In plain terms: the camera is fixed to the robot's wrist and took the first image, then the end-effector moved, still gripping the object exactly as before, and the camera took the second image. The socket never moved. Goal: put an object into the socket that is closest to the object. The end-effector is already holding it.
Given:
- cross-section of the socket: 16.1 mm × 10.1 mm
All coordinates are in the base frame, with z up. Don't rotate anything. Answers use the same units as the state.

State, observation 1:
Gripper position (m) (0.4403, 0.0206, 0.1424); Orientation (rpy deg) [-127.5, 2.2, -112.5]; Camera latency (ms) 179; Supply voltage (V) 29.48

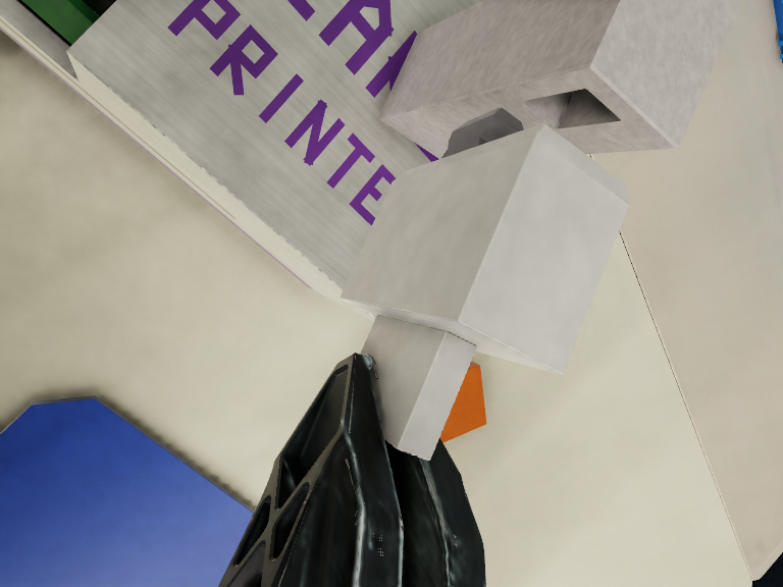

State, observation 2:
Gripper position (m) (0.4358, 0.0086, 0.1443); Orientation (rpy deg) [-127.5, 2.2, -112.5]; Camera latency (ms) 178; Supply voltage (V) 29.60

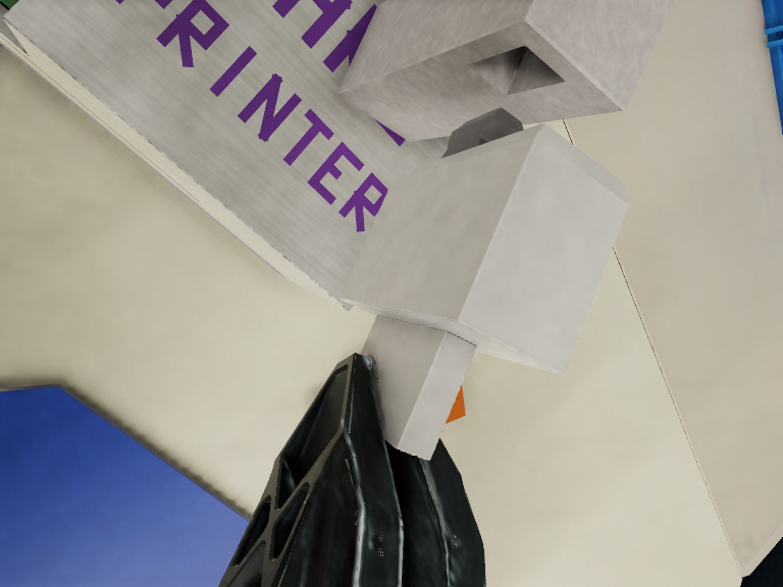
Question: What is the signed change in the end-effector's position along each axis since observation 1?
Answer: (-0.0045, -0.0120, 0.0019)
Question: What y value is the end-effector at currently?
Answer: 0.0086 m
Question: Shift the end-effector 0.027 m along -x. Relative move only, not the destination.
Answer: (-0.0270, 0.0000, 0.0000)
